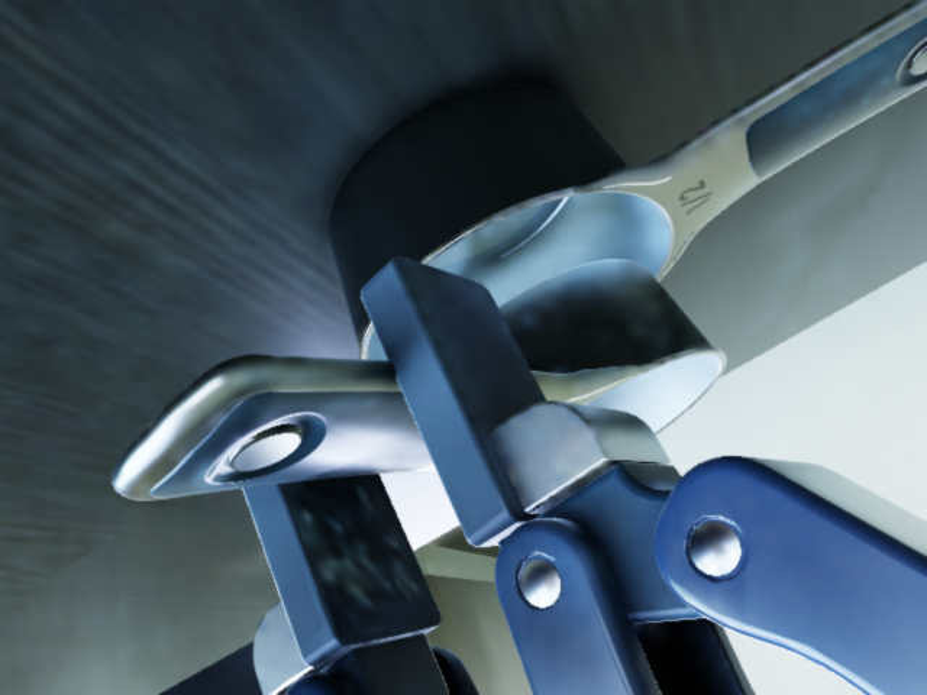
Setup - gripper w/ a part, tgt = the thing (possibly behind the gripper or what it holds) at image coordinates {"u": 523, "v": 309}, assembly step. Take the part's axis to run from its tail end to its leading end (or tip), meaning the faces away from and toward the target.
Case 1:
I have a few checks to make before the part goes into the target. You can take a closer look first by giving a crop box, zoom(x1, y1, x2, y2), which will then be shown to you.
zoom(220, 0, 790, 570)
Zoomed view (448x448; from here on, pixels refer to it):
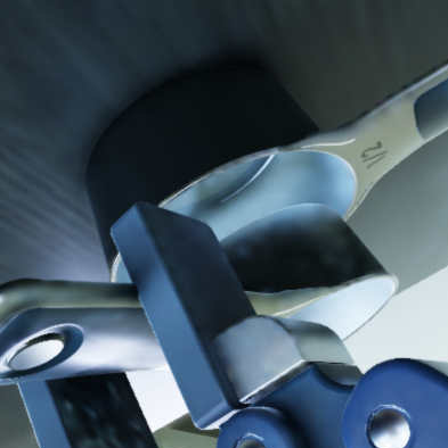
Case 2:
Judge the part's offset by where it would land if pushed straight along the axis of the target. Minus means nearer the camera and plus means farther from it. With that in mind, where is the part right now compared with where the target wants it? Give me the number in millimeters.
+5 mm
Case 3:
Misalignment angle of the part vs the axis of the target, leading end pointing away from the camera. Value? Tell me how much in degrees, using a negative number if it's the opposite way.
-4
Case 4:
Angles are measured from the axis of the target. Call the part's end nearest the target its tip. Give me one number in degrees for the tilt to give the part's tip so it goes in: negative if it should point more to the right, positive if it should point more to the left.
-4°
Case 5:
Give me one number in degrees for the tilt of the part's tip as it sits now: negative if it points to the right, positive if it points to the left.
+4°
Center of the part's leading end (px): [250, 264]
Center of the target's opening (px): [238, 243]
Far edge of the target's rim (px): [261, 286]
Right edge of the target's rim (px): [355, 180]
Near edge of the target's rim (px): [205, 181]
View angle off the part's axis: 69°
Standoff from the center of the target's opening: 5 mm
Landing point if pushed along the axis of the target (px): [243, 250]
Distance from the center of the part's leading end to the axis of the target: 5 mm
